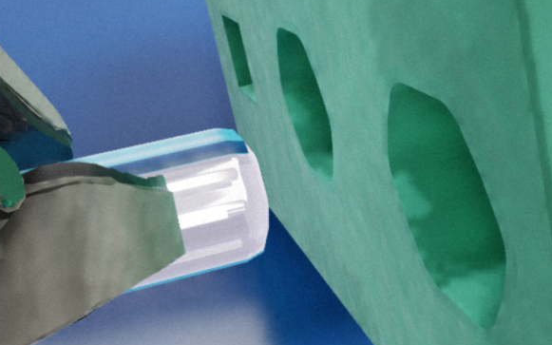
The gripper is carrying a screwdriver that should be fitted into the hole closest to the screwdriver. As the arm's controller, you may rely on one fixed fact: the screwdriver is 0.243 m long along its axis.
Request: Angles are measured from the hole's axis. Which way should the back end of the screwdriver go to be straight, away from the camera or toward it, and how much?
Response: Away from the camera, 2.0 degrees.

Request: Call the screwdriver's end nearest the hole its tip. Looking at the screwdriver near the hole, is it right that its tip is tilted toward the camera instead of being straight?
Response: No

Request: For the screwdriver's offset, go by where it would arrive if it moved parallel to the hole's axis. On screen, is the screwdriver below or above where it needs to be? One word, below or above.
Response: below

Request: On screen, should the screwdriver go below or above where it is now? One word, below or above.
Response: above

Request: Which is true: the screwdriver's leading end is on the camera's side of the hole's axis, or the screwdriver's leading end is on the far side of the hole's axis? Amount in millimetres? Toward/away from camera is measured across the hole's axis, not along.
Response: 1 mm to the camera's side

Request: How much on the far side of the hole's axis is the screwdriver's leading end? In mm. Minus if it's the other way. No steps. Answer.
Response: -1
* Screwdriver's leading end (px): (258, 187)
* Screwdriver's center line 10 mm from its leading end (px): (201, 200)
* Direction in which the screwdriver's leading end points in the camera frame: [0.96, -0.20, 0.21]
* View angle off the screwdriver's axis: 79.2 degrees

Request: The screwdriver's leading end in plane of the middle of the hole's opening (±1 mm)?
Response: No
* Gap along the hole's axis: 12 mm
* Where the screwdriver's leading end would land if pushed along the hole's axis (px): (324, 167)
